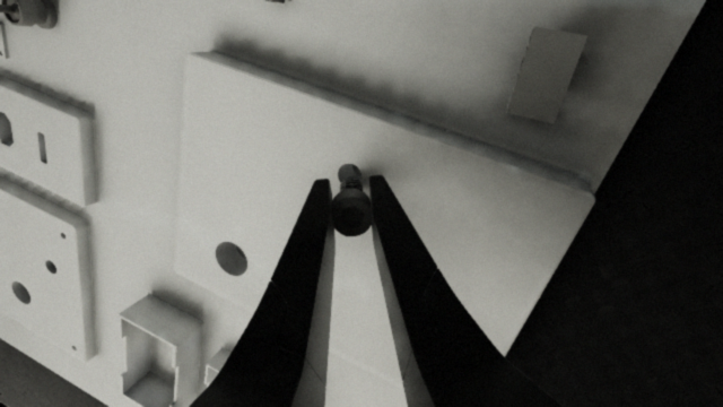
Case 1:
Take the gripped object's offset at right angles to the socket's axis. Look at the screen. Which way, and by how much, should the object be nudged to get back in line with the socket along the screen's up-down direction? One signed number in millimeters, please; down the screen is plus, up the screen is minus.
-2.9 mm
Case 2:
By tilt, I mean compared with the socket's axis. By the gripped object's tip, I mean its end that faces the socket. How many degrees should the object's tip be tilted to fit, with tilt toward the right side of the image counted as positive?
22°
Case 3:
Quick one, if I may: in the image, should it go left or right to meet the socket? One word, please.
left
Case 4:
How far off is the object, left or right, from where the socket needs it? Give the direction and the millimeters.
1.9 mm right
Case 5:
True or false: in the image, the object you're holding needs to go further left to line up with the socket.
True
